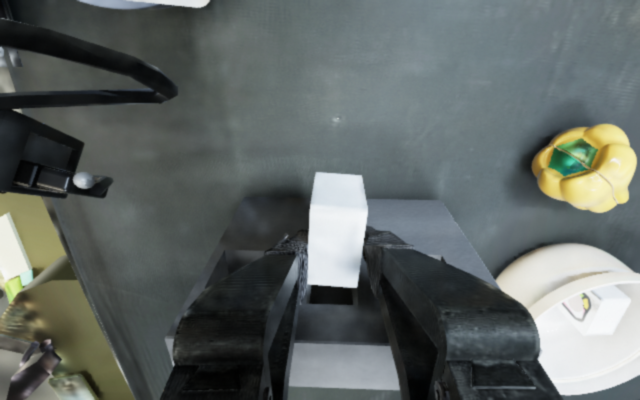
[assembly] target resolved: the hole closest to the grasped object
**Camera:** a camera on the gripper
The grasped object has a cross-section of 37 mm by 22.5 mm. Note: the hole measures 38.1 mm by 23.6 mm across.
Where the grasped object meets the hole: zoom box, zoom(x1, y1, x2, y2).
zoom(210, 120, 420, 330)
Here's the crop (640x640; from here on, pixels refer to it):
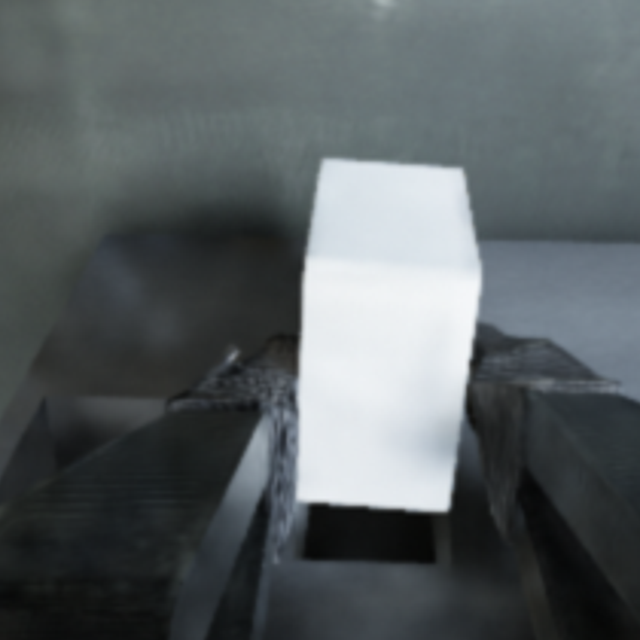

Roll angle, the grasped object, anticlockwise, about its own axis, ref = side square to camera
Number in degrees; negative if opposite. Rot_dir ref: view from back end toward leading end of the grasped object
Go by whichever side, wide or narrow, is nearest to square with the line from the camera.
2

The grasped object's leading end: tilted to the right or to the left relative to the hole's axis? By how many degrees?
3° left

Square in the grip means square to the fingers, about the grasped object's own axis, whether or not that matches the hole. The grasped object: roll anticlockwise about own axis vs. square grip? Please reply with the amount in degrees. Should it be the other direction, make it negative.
-3

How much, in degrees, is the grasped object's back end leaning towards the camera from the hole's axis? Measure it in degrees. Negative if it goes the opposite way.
0
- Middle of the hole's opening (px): (371, 474)
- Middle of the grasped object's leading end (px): (372, 431)
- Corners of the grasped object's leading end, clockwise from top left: (311, 361), (436, 371), (447, 518), (293, 506)
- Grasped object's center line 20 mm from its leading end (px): (382, 323)
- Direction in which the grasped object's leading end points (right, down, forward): [-0.06, 0.89, 0.45]
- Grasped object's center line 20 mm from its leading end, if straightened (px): (375, 323)
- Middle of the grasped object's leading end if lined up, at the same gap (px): (373, 431)
